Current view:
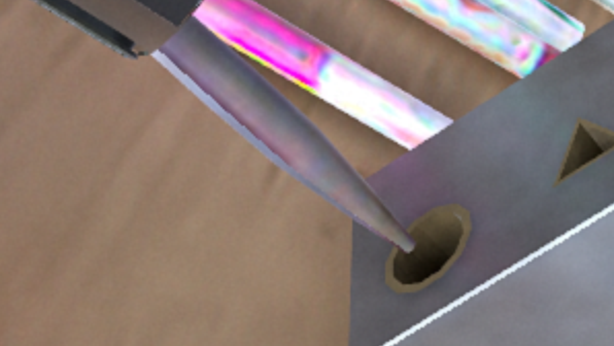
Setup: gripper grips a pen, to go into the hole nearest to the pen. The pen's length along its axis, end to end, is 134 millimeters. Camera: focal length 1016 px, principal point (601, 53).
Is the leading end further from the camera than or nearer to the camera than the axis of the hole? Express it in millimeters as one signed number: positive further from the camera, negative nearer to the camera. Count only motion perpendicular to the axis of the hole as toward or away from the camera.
2.0
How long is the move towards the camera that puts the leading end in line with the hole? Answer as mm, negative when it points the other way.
2.0
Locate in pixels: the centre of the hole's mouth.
(427, 247)
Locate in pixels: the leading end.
(409, 246)
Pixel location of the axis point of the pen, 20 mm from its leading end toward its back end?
(309, 156)
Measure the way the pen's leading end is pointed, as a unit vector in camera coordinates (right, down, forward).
[0.53, 0.67, 0.52]
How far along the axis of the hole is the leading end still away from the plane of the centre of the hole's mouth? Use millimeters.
0.8 mm
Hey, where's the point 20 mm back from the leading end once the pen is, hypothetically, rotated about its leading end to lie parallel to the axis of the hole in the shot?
(311, 155)
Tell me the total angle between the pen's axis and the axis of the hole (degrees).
0.9 deg
